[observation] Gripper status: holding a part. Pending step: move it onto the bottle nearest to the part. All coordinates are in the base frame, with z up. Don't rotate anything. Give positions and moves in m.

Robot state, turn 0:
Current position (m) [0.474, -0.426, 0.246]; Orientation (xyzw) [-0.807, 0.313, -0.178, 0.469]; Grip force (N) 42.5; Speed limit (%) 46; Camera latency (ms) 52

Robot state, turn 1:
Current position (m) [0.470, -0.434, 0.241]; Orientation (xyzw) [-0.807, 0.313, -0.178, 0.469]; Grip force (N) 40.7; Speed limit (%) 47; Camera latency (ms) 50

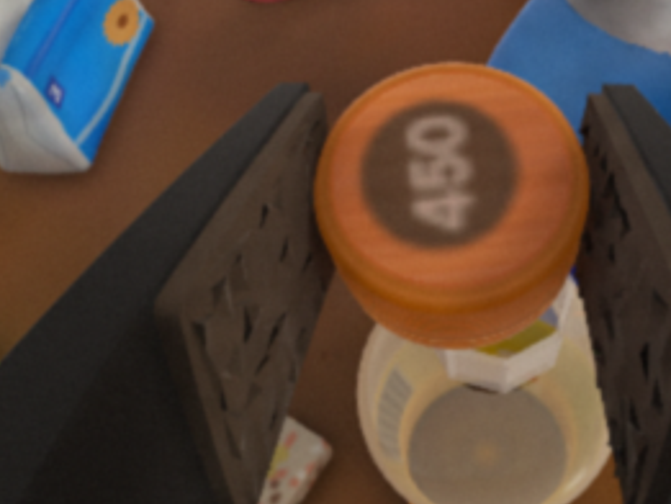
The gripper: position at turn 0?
[0.474, -0.426, 0.246]
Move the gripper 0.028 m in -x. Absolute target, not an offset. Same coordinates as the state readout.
[0.442, -0.434, 0.241]
